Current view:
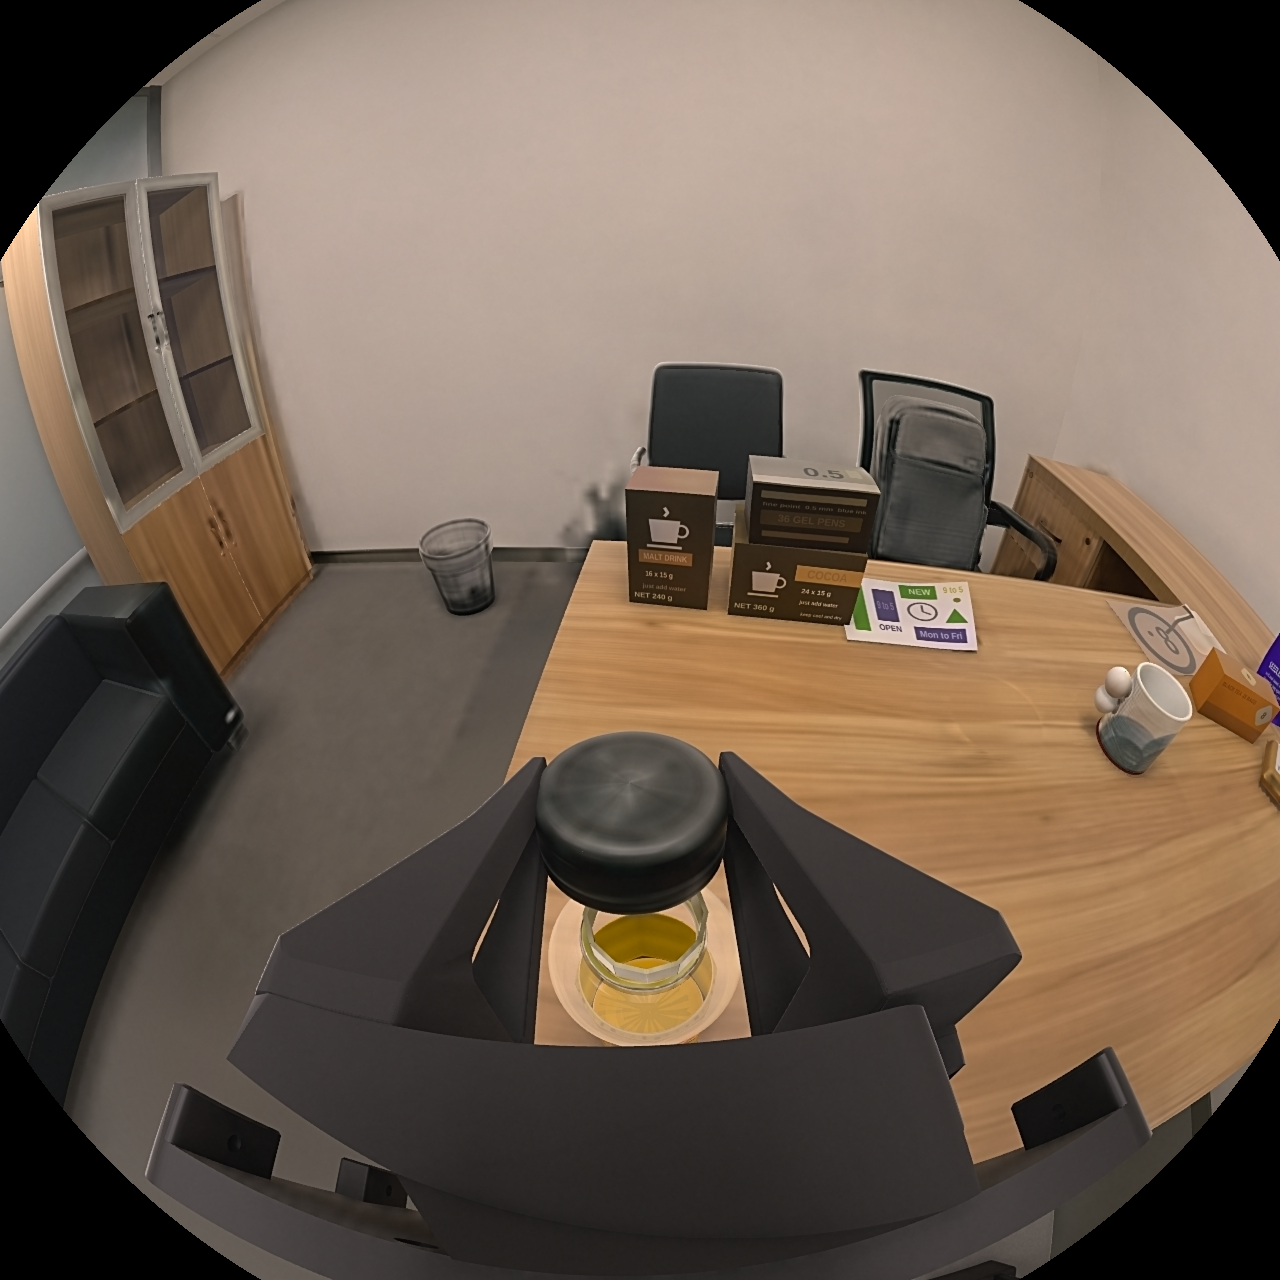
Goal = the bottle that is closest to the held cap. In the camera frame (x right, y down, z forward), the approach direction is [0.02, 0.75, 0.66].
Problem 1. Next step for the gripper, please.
Tilt the held cap's upper end 14° closer to the camera, pivoting on its bottom. Move the held cap 2 mm right and 5 mm closer to the camera. Then push it straight on.

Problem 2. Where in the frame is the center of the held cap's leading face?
(632, 840)

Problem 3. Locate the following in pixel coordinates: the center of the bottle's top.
(645, 914)

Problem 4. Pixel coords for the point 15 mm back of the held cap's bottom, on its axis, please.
(629, 793)

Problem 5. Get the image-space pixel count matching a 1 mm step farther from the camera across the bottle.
3.2

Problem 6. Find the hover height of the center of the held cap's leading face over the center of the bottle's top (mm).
39 mm

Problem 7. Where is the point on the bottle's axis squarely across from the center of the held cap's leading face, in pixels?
(643, 861)

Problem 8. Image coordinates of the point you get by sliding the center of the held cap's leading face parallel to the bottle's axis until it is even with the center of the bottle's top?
(636, 898)

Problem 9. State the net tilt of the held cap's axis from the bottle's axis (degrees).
14°
